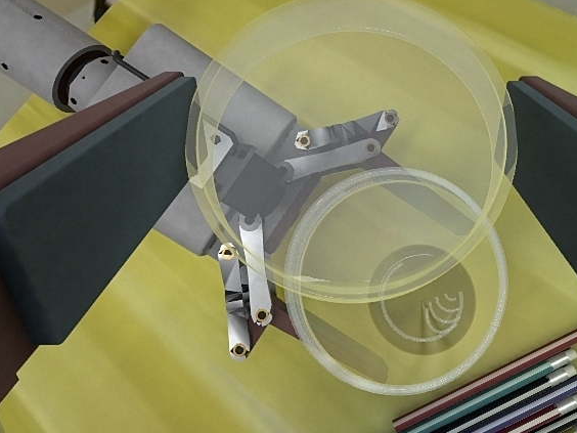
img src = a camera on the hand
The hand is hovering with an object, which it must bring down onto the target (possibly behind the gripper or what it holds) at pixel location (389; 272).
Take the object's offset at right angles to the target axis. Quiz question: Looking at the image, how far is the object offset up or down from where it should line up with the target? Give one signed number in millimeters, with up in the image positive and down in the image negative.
+26 mm
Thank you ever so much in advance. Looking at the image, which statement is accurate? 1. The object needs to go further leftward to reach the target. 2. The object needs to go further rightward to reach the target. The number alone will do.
2
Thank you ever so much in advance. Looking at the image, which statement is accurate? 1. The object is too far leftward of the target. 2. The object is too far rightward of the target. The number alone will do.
1
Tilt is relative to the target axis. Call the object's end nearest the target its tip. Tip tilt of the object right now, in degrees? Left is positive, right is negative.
+10.9°
